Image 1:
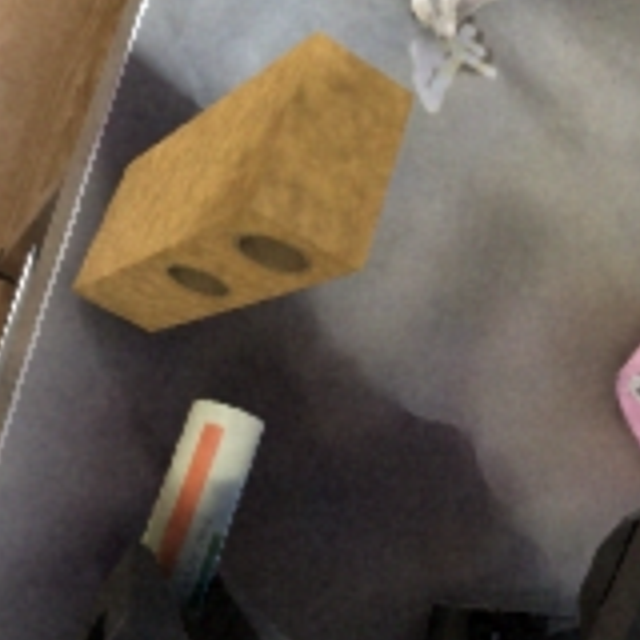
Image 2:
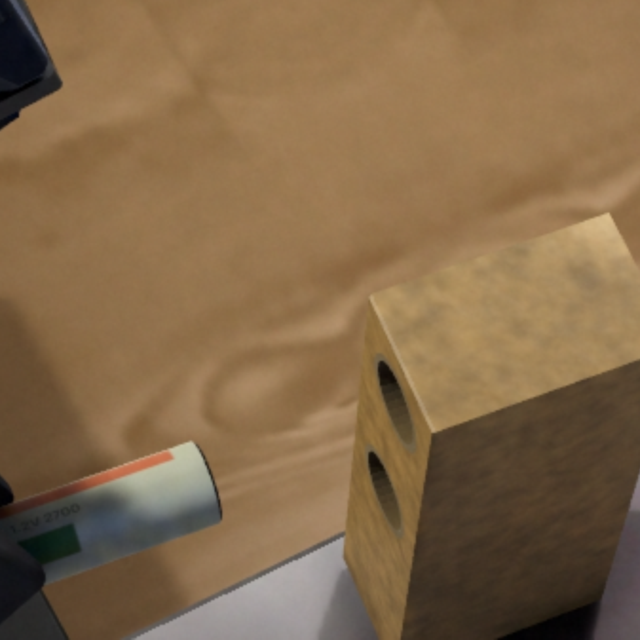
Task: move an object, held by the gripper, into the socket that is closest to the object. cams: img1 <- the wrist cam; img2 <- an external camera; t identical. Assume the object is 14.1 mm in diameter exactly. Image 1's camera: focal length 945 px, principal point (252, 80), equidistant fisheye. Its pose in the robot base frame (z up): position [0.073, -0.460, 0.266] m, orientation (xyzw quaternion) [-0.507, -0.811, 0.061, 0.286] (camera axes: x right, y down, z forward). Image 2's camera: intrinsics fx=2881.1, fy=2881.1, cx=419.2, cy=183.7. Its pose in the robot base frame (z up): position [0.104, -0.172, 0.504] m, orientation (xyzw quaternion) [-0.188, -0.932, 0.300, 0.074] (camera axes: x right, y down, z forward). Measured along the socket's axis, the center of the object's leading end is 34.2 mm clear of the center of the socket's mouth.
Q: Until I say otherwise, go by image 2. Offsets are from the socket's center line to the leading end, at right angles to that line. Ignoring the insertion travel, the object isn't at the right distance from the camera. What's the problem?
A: It's too close to the camera.

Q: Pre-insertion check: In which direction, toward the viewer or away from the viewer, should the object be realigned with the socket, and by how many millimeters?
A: Away from the viewer, 2 mm

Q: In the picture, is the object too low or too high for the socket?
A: It's too low in the picture.

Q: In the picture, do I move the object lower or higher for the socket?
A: Move it higher in the picture.
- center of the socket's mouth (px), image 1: (272, 254)
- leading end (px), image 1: (229, 411)
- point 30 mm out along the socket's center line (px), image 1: (223, 387)
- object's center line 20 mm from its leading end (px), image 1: (195, 506)
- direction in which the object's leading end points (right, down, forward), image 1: [0.31, -0.78, 0.54]
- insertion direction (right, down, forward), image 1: [0.32, -0.79, 0.53]
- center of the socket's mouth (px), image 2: (395, 403)
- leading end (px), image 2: (209, 481)
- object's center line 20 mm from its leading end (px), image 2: (93, 521)
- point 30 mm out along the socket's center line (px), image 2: (227, 462)
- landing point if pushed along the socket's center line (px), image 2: (401, 412)
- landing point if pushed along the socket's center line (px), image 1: (284, 258)
